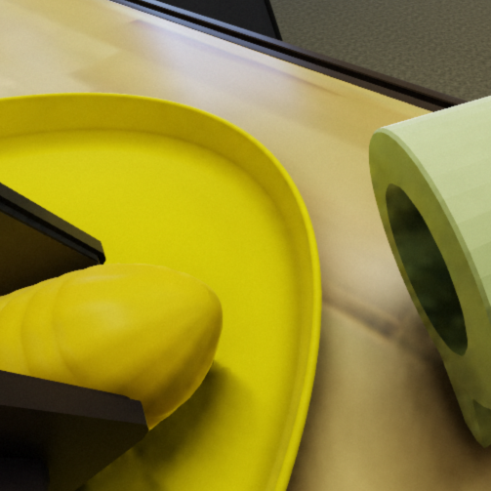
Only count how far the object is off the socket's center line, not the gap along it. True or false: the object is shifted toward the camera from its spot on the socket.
False
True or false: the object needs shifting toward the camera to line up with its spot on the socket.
True
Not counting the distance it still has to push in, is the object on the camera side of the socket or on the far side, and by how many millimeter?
On the far side, 17.7 mm.
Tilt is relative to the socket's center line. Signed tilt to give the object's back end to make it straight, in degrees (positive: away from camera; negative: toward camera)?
-7°
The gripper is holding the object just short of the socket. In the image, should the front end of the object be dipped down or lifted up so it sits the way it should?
down
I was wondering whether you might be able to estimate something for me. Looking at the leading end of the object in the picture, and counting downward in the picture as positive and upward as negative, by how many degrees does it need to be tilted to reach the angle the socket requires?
+7°
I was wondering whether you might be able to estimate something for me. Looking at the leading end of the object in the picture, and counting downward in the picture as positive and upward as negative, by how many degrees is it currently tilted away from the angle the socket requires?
-7°
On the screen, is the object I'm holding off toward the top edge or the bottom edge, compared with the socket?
top
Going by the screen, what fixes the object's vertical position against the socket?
Bring it lower
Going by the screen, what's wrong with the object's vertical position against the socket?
It's high
